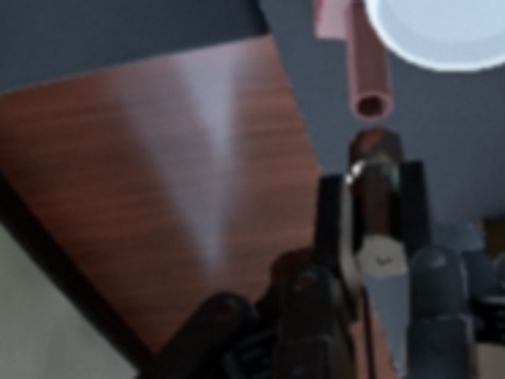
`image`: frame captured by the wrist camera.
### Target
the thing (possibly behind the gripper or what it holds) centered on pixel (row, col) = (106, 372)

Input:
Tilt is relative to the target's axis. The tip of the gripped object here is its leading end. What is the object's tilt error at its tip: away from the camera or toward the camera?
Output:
The tip is off by 15° away from the camera.

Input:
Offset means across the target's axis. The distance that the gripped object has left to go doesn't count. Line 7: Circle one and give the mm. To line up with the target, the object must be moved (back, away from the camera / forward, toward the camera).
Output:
Forward, toward the camera, 8.4 mm

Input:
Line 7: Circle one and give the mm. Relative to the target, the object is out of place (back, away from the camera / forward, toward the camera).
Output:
Back, away from the camera, 8.4 mm
